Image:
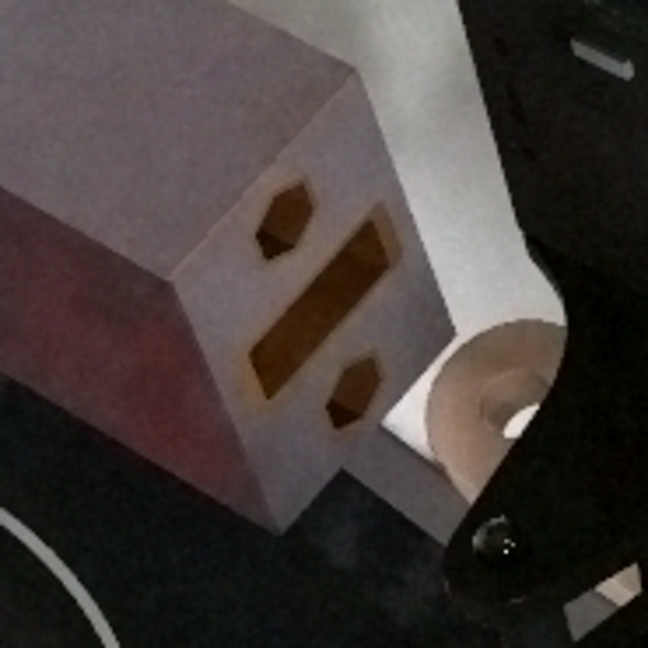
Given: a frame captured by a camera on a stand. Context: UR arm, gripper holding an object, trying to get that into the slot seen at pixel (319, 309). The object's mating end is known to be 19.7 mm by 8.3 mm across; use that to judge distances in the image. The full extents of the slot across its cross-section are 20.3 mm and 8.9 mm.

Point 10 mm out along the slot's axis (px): [392, 350]
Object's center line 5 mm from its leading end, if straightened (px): [498, 391]
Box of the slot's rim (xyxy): [247, 215, 390, 403]
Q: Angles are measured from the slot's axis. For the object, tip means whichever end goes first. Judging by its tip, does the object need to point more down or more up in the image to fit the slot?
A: down
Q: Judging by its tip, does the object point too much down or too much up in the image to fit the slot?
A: up
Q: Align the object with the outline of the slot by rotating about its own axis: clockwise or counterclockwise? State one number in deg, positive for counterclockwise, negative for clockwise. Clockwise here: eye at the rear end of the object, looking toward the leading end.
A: -8
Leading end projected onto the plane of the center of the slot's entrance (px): [359, 314]
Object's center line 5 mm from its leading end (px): [494, 396]
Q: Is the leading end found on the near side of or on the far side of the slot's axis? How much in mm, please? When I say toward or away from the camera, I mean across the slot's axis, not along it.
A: Far side, 7.4 mm
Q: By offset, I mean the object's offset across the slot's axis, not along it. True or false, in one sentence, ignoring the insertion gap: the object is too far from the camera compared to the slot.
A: True, it is too far from the camera.
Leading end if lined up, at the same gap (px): [422, 366]
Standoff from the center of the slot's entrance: 14.1 mm
